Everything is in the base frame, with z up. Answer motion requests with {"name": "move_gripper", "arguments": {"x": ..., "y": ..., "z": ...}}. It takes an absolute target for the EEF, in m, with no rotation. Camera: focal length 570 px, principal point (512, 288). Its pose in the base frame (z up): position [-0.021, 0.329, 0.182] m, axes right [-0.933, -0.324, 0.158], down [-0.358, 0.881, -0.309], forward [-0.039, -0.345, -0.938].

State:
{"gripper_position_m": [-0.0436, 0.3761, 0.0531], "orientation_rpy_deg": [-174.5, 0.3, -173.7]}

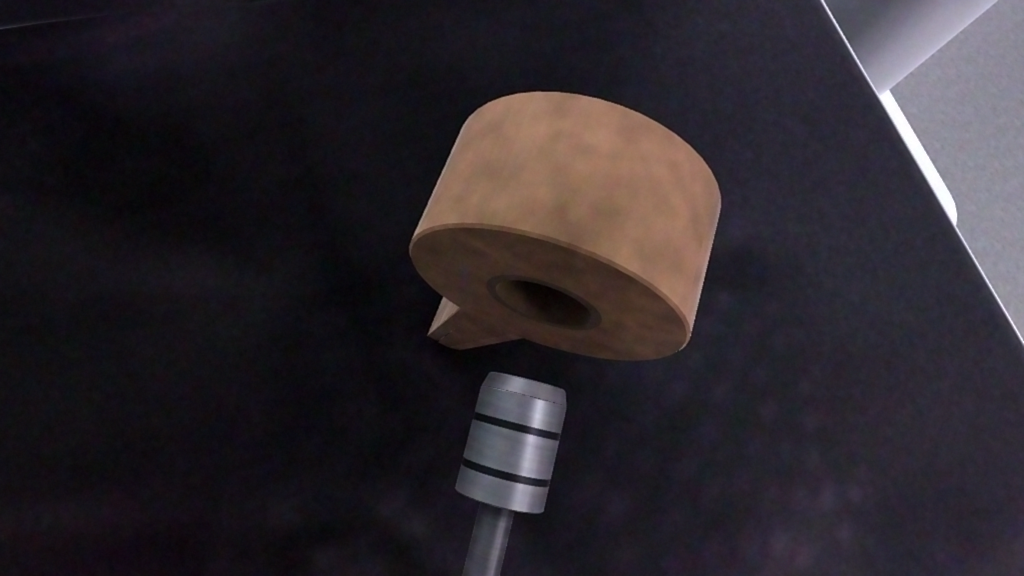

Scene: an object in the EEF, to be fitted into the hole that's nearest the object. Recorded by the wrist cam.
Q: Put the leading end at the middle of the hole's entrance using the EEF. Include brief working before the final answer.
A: Now at [-0.0436, 0.3761, 0.0531]
Move by [0.0026, -0.0153, 0.0049]
x: -0.0436 + 0.0026 = -0.0410
y: 0.3761 - 0.0153 = 0.3608
z: 0.0531 + 0.0049 = 0.0580
So: {"name": "move_gripper", "arguments": {"x": -0.0410, "y": 0.3608, "z": 0.0580}}
